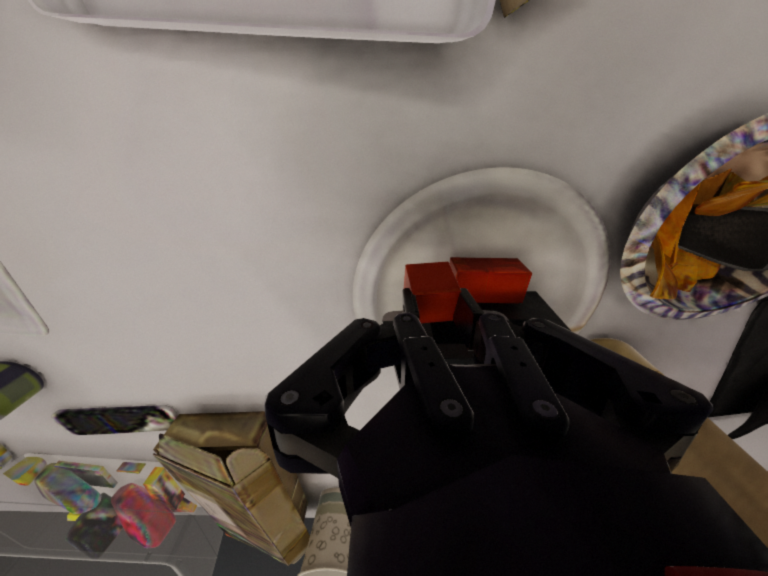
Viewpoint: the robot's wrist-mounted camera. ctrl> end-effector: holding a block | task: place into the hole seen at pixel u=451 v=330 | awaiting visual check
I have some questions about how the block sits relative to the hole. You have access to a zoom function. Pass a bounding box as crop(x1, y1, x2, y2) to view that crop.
crop(350, 250, 530, 430)
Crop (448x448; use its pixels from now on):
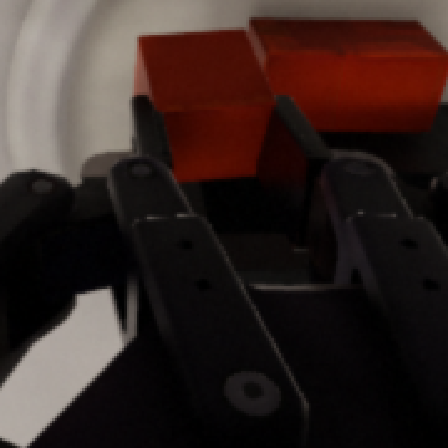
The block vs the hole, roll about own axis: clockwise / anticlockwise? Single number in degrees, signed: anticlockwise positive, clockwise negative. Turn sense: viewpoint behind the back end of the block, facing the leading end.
+8
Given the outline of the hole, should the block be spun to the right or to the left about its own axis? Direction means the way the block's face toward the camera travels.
left
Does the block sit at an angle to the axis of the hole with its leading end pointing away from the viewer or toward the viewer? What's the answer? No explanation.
away
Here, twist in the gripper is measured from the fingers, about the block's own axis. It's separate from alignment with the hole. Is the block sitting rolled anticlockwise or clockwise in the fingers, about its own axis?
anticlockwise
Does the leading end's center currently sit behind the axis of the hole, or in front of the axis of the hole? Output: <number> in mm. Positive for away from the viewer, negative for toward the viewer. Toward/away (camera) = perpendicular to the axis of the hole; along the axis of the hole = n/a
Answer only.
-7.9
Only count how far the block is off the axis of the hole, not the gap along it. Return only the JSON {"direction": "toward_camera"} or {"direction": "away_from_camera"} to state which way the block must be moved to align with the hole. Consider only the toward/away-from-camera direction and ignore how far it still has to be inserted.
{"direction": "away_from_camera"}
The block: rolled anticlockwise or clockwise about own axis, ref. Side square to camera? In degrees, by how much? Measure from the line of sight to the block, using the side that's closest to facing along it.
21° anticlockwise
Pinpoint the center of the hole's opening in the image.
(253, 200)
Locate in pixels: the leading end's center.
(191, 141)
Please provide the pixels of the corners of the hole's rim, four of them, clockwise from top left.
(197, 170), (292, 171), (317, 234), (210, 232)
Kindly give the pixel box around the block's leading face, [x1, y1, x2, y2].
[131, 100, 256, 186]
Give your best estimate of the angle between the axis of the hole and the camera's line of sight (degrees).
52
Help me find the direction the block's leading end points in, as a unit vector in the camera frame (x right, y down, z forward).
[0.00, 0.69, 0.72]
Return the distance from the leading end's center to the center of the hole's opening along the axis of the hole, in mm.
23.2
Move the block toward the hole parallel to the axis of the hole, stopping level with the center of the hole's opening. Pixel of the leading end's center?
(184, 206)
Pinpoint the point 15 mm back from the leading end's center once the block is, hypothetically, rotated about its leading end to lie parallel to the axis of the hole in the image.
(195, 94)
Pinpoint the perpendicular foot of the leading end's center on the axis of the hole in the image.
(264, 135)
